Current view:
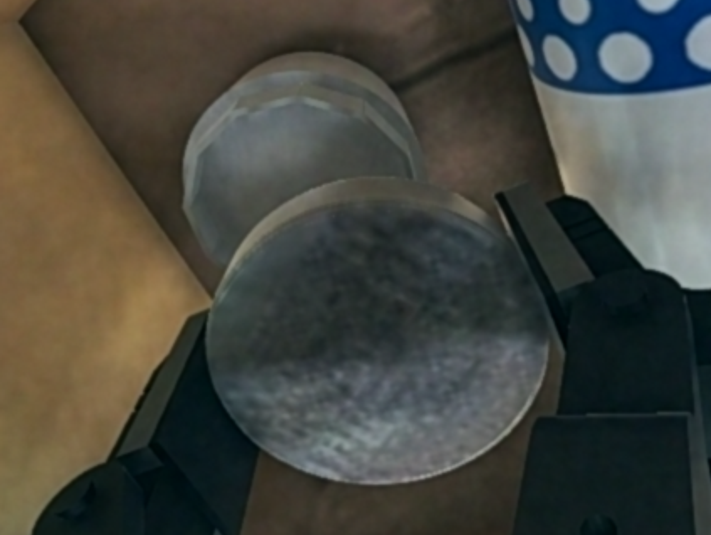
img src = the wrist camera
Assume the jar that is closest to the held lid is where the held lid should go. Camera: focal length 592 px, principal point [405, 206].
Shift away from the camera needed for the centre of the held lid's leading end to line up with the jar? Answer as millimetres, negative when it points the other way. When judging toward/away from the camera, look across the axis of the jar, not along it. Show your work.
Leading end at [379, 320], jar at [303, 209]
Gap along the axis ≈ 26.7 mm
Pushed straight on, it lands at [377, 240]
Its miss has a component of 25.4 px away from the camera
Scale that way ≈ 3.94 px/mm
Offset = 25.4 / 3.94 = 6.4 mm
So: -6.4
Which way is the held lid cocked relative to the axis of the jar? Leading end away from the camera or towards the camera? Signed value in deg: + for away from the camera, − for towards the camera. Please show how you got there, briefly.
Leading end at [379, 320]
10 mm back along its center line: [379, 354]
If it were straight, that would be at [380, 360]
The difference has a component of 5.3 px towards the camera
At about 4.5 px/mm, that's 5.3 / 4.5 = 1.2 mm
Its back end leans asin(1.2 / 10) = 7° that way, so its leading end points away from the camera
So: 7
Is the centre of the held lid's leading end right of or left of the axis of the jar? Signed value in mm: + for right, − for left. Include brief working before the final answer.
Leading end at [379, 320], jar at [303, 209]
Gap along the axis ≈ 26.7 mm
Pushed straight on, it lands at [377, 240]
Its miss has a component of 76.3 px right
Scale that way ≈ 4.64 px/mm
Offset = 76.3 / 4.64 = 16.4 mm
So: 16.4
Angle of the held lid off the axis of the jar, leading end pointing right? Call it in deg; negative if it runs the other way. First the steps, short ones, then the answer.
Leading end at [379, 320]
10 mm back along its center line: [379, 354]
If it were straight, that would be at [380, 360]
The difference has a component of 1.7 px left
At about 5.99 px/mm, that's 1.7 / 5.99 = 0.3 mm
Its back end leans asin(0.3 / 10) = 2° that way, so its leading end points right
So: 2
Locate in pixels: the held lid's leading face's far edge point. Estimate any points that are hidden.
[365, 439]
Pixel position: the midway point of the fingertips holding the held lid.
[376, 296]
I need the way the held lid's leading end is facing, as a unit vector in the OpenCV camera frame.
[-0.04, -0.39, 0.92]
